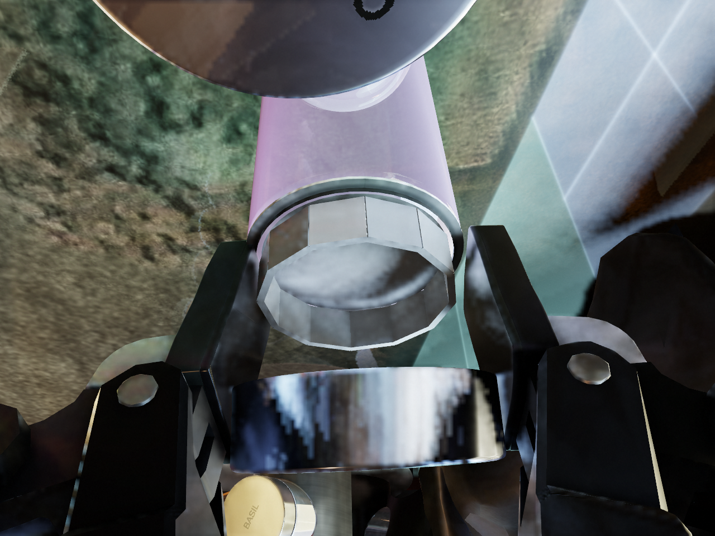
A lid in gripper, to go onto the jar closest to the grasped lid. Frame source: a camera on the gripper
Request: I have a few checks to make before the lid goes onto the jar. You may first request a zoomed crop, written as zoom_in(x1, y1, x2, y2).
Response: zoom_in(130, 116, 550, 536)
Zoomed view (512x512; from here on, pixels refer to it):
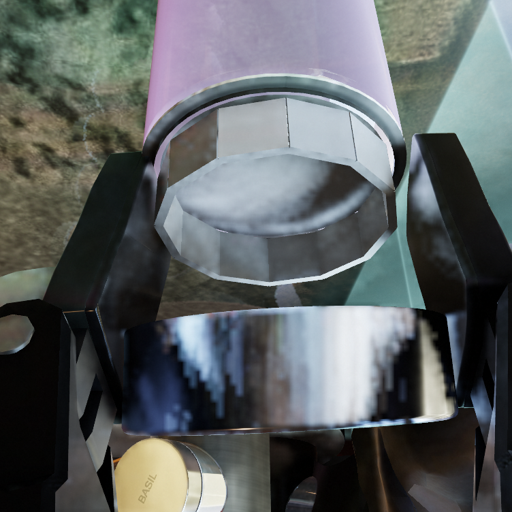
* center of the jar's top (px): [277, 226]
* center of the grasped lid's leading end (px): [285, 328]
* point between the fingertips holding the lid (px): [280, 191]
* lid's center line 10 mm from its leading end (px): [289, 404]
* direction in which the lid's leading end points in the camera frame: [-0.05, -0.95, 0.31]
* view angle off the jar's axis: 56°
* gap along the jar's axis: 17 mm
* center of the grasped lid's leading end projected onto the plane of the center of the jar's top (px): [279, 225]
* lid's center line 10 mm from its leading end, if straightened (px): [289, 400]
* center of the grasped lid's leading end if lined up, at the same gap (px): [282, 329]
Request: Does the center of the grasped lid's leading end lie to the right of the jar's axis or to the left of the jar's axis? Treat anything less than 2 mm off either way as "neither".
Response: neither
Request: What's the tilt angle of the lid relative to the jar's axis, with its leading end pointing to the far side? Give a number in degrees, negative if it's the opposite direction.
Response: -19
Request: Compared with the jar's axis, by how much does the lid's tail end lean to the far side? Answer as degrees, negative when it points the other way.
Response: 19
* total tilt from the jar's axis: 19°
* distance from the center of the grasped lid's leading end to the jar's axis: 1 mm
